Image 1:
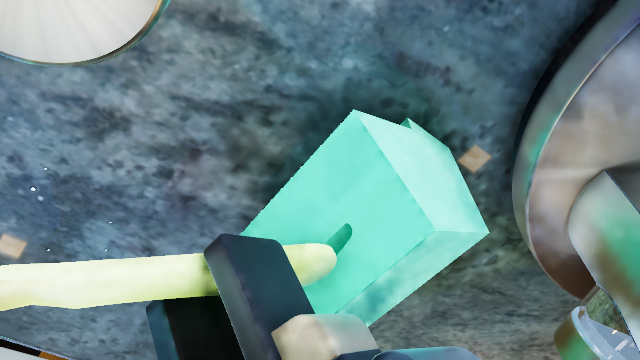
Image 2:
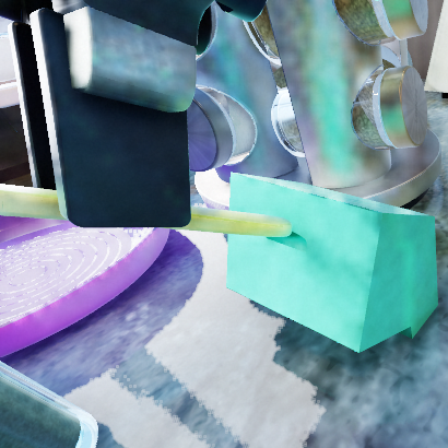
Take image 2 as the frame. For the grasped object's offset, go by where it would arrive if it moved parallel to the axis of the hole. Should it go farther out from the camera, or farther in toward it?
Farther out from the camera, 4.0 mm.
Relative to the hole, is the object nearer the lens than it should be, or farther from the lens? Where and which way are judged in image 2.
Nearer
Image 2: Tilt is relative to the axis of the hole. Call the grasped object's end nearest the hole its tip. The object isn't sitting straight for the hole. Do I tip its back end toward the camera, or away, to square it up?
Toward
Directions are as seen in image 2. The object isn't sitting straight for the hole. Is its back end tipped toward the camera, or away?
Away
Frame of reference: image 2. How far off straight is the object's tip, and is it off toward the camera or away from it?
1.7°, toward the camera
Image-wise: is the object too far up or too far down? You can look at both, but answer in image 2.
Too far up
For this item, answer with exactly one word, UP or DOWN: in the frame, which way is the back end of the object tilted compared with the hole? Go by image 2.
UP
